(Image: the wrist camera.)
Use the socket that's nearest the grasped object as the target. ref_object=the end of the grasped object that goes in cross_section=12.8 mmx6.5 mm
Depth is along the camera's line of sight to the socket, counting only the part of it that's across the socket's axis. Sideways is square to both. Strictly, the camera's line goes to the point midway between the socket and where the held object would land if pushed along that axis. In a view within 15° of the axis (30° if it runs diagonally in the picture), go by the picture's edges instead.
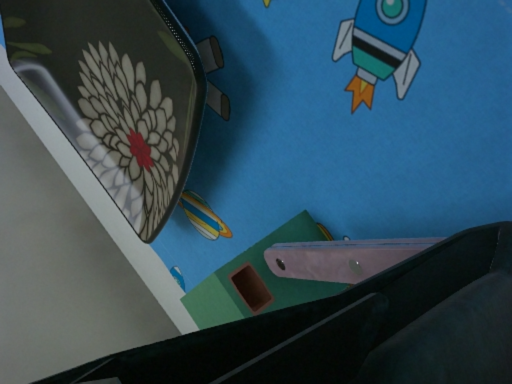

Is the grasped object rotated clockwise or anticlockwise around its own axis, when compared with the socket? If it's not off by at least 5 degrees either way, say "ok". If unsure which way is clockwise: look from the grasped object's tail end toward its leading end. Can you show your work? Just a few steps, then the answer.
Across its leading end, its midline runs from (267, 250) to (277, 269)
Matched to the socket, that would run from (267, 250) to (277, 269)
So it's rolled about 0°
Final answer: ok
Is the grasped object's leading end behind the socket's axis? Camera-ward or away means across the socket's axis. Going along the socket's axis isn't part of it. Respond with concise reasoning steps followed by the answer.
Leading end at (272, 259), socket at (251, 288)
Gap along the axis ≈ 8.9 mm
Pushed straight in, it lands at (263, 265)
Its miss has a component of 22.1 px away from the viewer
Scale that way ≈ 2.09 px/mm
Offset = 22.1 / 2.09 = 10.6 mm
Final answer: Yes
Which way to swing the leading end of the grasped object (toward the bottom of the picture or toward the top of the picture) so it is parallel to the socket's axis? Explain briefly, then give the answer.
Leading end at (272, 259)
50 mm back along its center line: (346, 261)
If it were straight, that would be at (335, 218)
The difference has a component of 42.1 px toward the bottom of the picture
At about 3.14 px/mm, that's 42.1 / 3.14 = 13.4 mm
Its tail end leans asin(13.4 / 50) = 16° that way, so its leading end points toward the top of the picture
Final answer: Down
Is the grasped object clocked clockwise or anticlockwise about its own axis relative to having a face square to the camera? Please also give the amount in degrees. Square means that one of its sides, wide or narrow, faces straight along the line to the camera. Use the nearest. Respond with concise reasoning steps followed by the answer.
Across its leading end, its midline runs from (267, 250) to (277, 269)
Square to the camera, that would run from (272, 249) to (272, 270)
So it's rolled about 32° anticlockwise
Final answer: 32 degrees anticlockwise
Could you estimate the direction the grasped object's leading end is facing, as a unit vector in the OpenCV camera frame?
[-0.45, 0.12, 0.89]
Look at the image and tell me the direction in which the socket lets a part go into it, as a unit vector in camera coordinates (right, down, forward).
[-0.38, 0.39, 0.83]
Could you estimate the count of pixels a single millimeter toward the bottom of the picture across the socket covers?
2.4
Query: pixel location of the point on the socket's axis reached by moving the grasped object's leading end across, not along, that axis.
(259, 283)
